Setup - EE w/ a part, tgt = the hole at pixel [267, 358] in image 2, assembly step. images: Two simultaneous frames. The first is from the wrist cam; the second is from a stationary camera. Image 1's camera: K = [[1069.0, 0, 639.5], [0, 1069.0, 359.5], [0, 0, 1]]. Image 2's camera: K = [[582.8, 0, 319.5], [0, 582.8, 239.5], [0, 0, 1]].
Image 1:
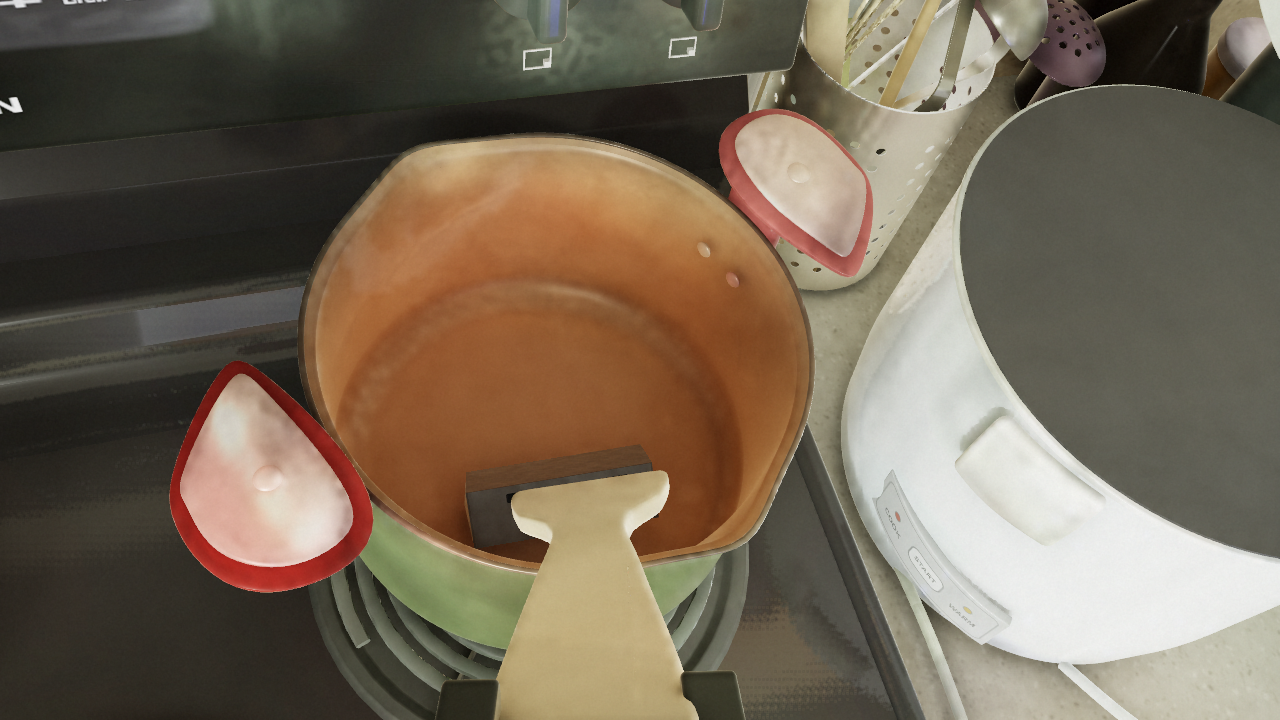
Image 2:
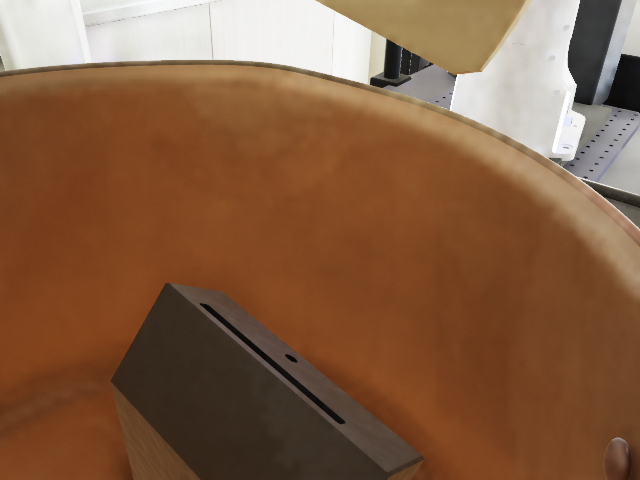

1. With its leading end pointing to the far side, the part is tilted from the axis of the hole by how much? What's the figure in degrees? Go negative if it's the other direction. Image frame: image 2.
+11
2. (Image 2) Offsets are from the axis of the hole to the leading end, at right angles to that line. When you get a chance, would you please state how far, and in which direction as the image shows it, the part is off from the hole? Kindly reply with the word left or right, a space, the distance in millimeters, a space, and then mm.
left 17.6 mm
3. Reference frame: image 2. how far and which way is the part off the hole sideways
17.6 mm left
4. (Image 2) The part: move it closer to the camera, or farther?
Farther
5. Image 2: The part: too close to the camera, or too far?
Too close
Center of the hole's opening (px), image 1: [568, 488]
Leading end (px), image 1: [591, 482]
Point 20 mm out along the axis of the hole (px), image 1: [572, 501]
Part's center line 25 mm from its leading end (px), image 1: [590, 491]
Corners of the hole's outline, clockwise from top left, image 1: [505, 494], [628, 473], [629, 482], [506, 503]
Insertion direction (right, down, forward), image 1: [-0.15, -0.16, 0.98]
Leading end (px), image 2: [375, 33]
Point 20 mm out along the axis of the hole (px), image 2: [303, 297]
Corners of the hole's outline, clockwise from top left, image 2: [198, 302], [207, 304], [347, 422], [339, 424]
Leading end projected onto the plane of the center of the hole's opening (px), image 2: [194, 346]
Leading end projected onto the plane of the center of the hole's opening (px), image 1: [571, 431]
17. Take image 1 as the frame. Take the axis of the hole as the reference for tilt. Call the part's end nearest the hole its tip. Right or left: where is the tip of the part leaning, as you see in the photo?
right
